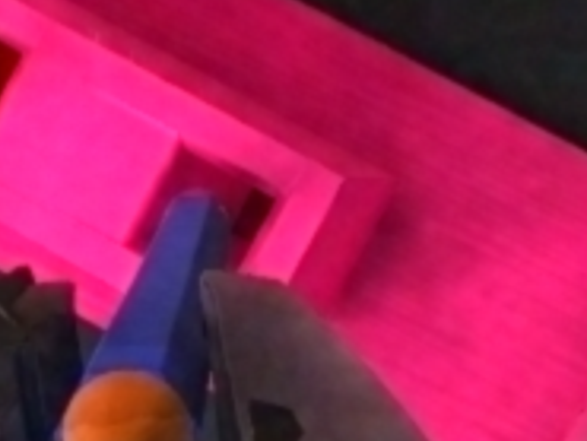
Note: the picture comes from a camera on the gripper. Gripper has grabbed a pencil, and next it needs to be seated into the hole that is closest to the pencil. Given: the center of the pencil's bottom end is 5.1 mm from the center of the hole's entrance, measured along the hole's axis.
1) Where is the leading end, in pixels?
(198,220)
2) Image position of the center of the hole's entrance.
(204,219)
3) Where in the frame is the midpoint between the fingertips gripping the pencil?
(145,294)
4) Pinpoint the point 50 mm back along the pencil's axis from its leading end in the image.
(187,253)
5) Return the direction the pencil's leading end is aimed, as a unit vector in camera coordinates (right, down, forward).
[0.08, -0.10, 0.99]
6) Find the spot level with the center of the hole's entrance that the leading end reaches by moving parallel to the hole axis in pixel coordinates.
(204,220)
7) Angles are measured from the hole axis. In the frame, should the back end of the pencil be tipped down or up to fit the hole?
up
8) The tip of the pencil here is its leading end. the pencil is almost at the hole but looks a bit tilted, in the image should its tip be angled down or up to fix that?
its tip should be angled down.
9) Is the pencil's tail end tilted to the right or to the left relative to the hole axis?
right
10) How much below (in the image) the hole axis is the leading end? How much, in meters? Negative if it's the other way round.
0.0000
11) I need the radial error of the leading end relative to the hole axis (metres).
0.0000 m
